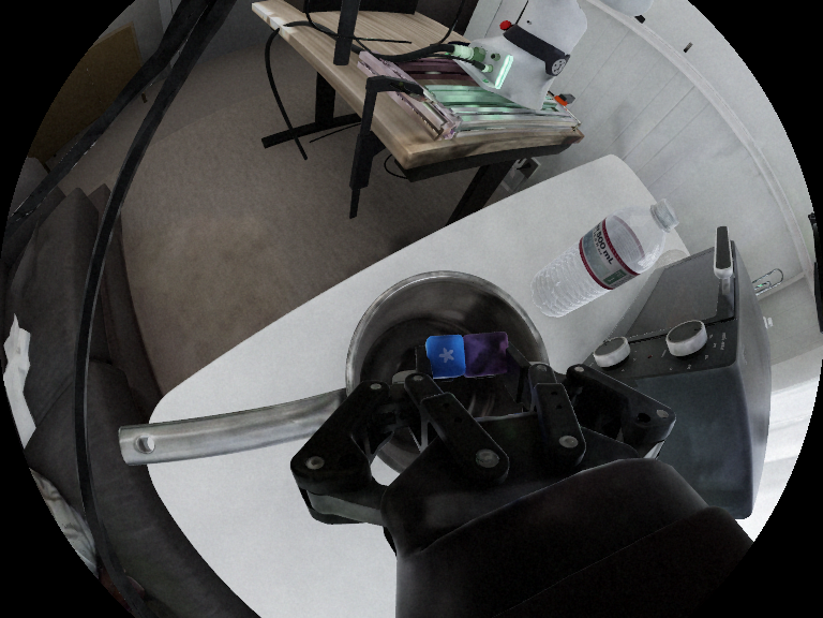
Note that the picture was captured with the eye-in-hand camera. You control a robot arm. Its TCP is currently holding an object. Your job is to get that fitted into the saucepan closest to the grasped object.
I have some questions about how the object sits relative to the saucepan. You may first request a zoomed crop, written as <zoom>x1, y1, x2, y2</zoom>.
<zoom>230, 140, 660, 570</zoom>
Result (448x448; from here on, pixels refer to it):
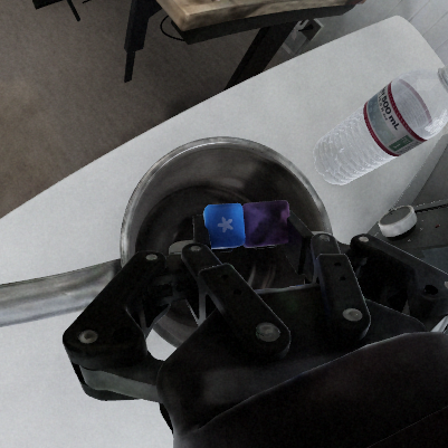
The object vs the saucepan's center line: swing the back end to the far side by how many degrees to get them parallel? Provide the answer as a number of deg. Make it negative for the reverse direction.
14
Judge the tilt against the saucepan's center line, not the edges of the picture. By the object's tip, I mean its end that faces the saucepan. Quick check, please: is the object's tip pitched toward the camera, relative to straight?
No
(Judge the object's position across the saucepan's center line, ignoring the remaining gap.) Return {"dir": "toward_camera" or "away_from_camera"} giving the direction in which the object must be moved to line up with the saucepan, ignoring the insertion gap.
{"dir": "away_from_camera"}
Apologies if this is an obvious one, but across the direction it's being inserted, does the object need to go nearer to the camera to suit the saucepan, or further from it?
further
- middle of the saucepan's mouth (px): [243, 245]
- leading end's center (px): [239, 229]
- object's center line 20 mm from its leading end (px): [245, 225]
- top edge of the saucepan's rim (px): [205, 143]
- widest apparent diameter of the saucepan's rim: 216 px
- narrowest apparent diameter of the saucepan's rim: 201 px
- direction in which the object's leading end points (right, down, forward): [0.00, 0.30, 0.95]
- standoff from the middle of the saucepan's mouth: 8.4 mm
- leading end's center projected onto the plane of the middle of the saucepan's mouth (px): [234, 232]
